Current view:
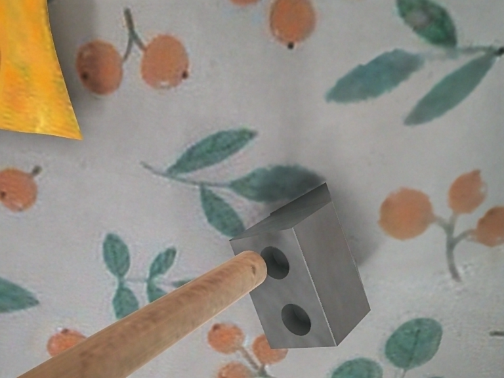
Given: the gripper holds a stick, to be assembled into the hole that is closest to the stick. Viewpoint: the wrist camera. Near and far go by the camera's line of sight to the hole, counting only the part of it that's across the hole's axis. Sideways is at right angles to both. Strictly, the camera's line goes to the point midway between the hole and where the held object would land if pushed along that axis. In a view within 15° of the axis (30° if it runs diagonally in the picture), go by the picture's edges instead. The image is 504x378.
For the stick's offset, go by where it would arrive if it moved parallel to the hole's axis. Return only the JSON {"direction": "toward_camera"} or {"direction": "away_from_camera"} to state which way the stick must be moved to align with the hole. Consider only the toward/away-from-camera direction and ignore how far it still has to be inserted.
{"direction": "away_from_camera"}
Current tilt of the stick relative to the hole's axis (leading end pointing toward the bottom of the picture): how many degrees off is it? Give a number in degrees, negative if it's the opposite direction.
1
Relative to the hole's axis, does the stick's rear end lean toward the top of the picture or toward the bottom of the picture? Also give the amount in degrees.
Up, 1°
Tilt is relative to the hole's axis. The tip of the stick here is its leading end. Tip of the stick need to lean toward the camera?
Yes
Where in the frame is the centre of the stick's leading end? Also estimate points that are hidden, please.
(251, 267)
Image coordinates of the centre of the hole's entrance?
(274, 262)
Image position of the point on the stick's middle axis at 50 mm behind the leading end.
(186, 309)
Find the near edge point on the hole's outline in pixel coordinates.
(285, 255)
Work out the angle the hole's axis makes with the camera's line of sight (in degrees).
43°
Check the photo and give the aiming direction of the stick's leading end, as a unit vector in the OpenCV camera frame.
[0.44, -0.17, 0.88]
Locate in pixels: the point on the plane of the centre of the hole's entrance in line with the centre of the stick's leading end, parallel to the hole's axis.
(275, 251)
